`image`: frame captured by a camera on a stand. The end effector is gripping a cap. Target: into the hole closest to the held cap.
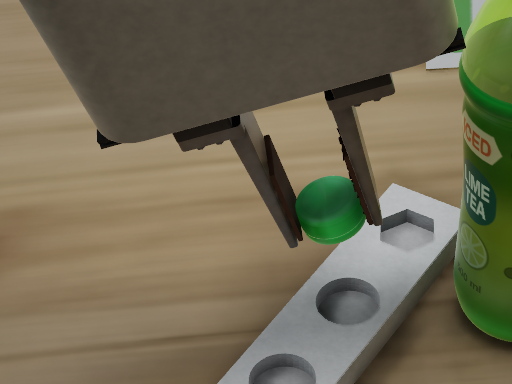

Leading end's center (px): (335, 220)
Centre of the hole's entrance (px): (347, 300)
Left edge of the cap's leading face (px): (303, 227)
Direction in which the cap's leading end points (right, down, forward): [0.31, 0.69, 0.66]
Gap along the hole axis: 50.7 mm
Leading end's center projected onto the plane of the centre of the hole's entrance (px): (338, 297)

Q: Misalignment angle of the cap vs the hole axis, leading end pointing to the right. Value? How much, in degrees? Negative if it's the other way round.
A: +14

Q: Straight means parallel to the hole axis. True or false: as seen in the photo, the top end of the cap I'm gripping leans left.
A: True

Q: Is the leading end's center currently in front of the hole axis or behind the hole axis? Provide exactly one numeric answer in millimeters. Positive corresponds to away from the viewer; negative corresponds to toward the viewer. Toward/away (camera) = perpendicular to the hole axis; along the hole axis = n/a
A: +2.2

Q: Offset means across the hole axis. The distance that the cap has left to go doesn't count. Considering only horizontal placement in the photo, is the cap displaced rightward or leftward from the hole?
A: It's displaced leftward.

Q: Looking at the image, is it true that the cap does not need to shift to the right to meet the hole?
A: No

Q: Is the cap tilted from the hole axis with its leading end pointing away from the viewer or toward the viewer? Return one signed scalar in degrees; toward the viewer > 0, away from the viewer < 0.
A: -2
